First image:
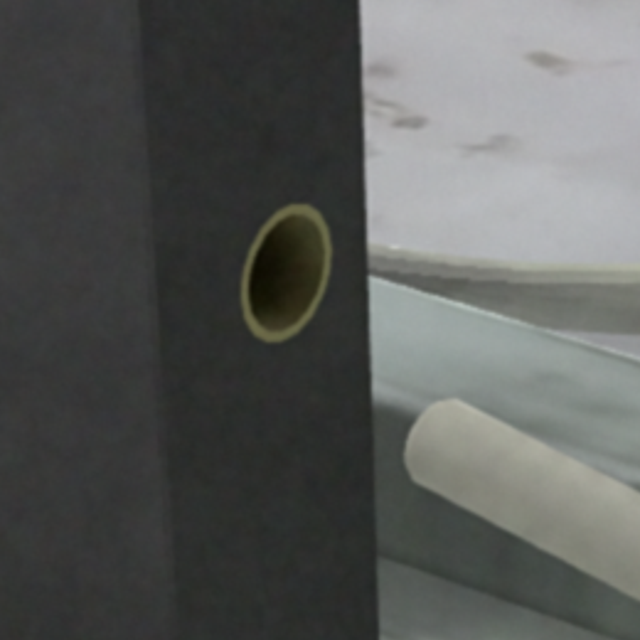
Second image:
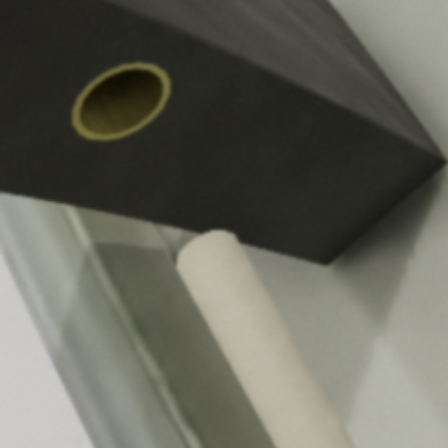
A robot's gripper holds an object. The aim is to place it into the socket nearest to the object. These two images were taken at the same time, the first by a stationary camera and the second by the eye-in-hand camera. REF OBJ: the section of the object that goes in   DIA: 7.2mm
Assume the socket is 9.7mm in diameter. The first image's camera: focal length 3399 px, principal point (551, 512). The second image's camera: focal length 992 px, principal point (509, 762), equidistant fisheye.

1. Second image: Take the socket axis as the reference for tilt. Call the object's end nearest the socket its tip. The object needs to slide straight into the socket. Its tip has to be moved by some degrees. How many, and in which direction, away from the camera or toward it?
7.5 degrees, away from the camera.

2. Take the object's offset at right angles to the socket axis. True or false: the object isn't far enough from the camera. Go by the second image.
False

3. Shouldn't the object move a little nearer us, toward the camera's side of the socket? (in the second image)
Yes
